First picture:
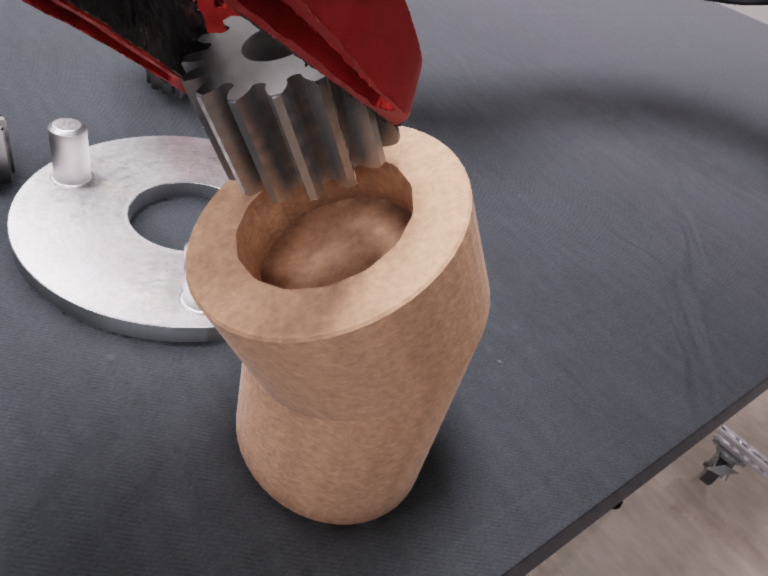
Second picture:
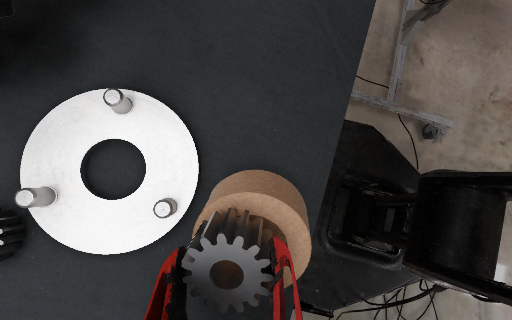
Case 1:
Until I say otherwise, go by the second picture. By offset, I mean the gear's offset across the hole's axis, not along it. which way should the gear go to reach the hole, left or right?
right

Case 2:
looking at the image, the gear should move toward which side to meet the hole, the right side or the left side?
the right side

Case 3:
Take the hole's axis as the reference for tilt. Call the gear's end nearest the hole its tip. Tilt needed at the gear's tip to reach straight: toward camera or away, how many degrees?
Toward, 3.4°

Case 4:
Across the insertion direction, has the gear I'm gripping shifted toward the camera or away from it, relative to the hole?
It has shifted toward the camera.

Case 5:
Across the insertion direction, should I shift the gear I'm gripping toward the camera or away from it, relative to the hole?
I should shift it away from the camera.

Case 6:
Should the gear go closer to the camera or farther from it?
Farther
